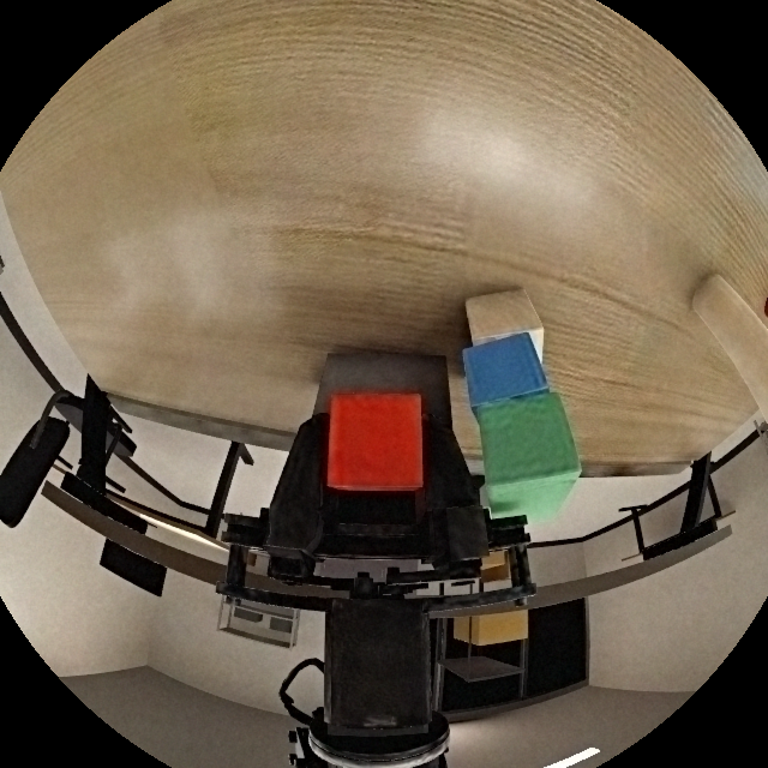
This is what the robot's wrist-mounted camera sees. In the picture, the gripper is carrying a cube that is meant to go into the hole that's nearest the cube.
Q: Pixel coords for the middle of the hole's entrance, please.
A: [359, 462]

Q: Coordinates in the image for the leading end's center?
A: [376, 453]

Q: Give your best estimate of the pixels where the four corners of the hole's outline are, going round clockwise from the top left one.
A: [325, 426], [402, 429], [399, 503], [312, 497]

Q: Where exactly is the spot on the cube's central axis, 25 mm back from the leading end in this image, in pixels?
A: [373, 441]

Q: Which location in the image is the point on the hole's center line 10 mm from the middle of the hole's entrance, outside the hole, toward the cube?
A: [356, 451]

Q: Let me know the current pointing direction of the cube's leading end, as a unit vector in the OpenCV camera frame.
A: [0.02, 0.38, 0.93]

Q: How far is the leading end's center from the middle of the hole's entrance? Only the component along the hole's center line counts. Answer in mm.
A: 7 mm

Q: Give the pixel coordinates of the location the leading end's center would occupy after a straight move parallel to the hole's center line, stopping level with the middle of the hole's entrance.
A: [377, 461]

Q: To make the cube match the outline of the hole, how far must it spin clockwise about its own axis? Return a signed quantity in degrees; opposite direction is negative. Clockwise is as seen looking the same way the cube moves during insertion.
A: 3

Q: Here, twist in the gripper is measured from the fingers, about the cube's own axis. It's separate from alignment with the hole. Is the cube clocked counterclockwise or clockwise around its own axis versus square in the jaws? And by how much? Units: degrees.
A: 0 deg

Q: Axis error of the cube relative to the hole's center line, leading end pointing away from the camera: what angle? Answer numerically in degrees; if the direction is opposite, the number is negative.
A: 18

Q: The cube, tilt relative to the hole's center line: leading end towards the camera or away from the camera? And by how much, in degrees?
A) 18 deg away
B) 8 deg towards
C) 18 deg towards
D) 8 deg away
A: A

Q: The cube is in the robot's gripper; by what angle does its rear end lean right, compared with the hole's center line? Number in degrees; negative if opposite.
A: -3

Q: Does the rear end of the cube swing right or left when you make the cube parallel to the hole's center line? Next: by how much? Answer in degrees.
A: Right, 3 deg

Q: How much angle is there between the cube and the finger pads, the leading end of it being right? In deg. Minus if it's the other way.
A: 3
